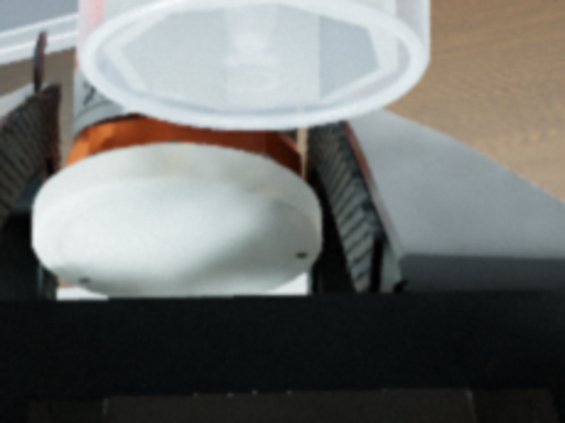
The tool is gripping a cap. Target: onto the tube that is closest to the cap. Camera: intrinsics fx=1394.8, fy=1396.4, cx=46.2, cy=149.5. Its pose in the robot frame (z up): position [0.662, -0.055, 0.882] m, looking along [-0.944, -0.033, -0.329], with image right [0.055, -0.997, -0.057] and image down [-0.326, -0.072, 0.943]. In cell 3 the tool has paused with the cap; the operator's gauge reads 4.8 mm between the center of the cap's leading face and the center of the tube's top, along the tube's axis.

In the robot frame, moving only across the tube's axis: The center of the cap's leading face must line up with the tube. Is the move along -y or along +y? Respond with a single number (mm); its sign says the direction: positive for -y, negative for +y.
1.0
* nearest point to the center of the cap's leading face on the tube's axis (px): (181, 217)
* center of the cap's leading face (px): (175, 212)

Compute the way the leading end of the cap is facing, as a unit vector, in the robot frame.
[-0.18, 0.00, -0.98]

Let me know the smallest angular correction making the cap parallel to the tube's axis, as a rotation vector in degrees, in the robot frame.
[0, -10, 0]

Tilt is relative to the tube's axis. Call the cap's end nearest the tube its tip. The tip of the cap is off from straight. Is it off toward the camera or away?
away

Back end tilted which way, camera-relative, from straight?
Toward the camera.
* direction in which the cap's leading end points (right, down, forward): [0.05, -0.87, 0.49]
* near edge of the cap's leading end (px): (176, 140)
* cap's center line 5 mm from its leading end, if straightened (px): (174, 252)
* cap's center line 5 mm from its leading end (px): (175, 250)
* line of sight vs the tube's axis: 72°
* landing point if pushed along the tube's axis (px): (176, 174)
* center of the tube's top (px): (182, 180)
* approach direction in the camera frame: [0.06, -0.94, 0.33]
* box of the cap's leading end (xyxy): [33, 141, 320, 271]
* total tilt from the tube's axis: 10°
